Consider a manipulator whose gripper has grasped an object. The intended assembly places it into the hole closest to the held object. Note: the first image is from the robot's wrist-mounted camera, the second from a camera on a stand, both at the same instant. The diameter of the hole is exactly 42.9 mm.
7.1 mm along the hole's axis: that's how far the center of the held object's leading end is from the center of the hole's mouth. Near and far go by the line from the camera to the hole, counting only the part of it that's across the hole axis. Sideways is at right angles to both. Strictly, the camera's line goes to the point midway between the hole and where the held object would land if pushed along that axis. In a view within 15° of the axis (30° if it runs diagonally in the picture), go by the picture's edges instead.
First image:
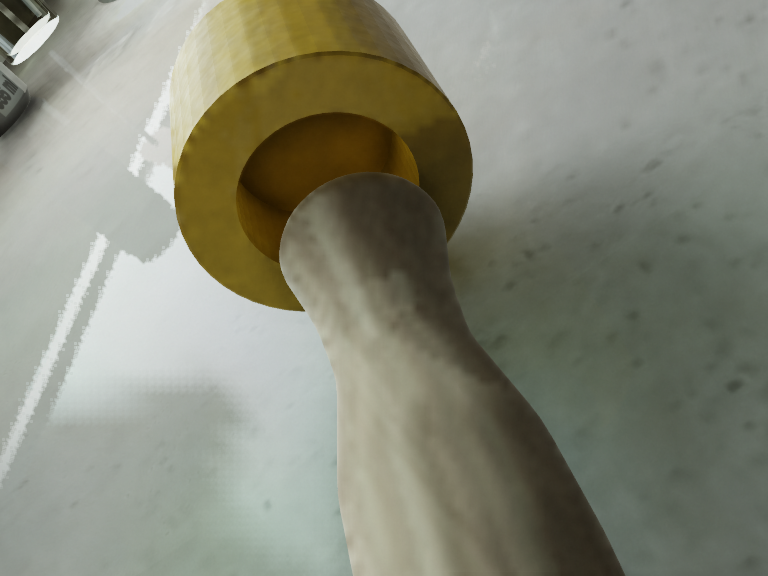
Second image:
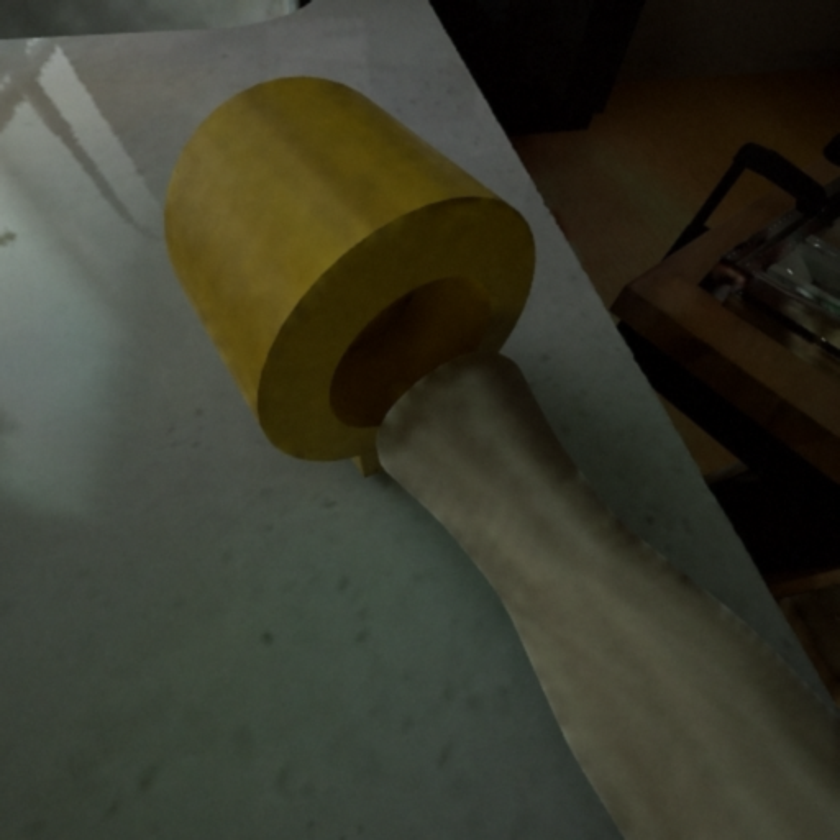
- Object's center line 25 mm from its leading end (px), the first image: [384, 304]
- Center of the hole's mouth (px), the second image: [415, 363]
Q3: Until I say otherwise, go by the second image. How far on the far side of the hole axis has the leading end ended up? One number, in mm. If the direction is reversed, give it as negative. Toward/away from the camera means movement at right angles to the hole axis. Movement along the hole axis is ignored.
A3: 7.2
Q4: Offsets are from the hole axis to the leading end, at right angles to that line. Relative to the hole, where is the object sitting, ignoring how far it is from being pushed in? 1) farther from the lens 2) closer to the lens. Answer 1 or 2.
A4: 1
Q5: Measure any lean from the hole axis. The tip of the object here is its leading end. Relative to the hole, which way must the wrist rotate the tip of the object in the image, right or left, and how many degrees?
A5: Left, 2 degrees
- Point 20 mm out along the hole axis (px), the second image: [472, 428]
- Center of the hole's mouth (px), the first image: [329, 197]
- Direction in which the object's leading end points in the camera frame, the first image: [-0.25, -0.66, 0.71]
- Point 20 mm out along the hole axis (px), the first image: [346, 247]
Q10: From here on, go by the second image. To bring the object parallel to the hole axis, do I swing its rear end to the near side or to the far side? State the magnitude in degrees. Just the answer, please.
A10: Near side, 3°
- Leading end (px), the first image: [357, 231]
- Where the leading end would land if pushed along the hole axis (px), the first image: [351, 214]
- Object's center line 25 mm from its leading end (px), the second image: [503, 486]
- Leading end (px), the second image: [436, 399]
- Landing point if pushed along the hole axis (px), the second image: [418, 379]
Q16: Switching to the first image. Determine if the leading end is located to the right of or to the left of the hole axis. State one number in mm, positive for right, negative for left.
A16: 3.5
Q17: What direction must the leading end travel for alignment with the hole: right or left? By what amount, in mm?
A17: Left, 3.5 mm
